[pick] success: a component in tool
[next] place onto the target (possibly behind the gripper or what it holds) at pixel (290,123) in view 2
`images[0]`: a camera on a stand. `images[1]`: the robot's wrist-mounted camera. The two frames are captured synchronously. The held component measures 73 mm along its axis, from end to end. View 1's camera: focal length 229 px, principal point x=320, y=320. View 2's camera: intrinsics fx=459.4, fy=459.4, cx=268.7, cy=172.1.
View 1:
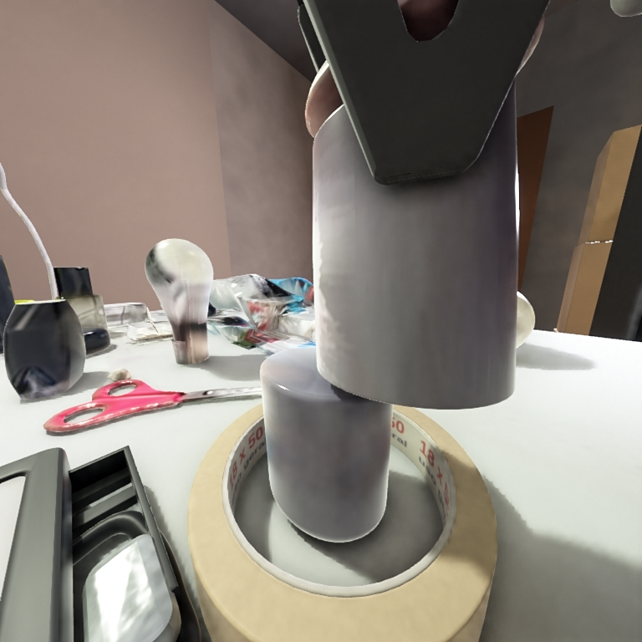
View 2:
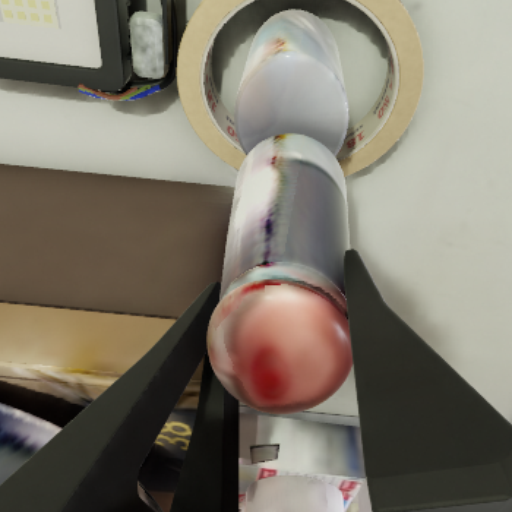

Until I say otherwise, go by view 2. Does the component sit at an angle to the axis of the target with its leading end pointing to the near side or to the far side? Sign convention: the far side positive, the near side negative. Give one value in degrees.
4
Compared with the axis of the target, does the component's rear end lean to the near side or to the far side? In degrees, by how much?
Near side, 4 deg
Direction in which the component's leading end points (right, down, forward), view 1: [0.07, 0.98, 0.18]
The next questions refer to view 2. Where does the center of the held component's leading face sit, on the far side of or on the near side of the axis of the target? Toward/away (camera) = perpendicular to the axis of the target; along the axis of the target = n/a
Far side
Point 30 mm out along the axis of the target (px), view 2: x=288, y=176
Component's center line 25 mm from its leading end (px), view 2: x=288, y=239
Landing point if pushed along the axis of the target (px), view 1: x=398, y=386
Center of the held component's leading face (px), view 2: x=290, y=194
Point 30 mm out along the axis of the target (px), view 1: x=322, y=278
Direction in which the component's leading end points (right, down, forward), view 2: [0.06, -0.54, 0.84]
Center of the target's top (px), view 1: x=323, y=365
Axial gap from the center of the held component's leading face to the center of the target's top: 6 mm
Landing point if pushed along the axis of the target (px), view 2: x=290, y=184
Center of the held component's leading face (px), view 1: x=399, y=367
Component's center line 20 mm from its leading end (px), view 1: x=399, y=296
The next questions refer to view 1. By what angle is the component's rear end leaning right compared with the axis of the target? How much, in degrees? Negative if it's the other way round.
-4
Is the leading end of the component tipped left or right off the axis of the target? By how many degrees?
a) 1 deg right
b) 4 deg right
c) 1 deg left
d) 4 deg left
b
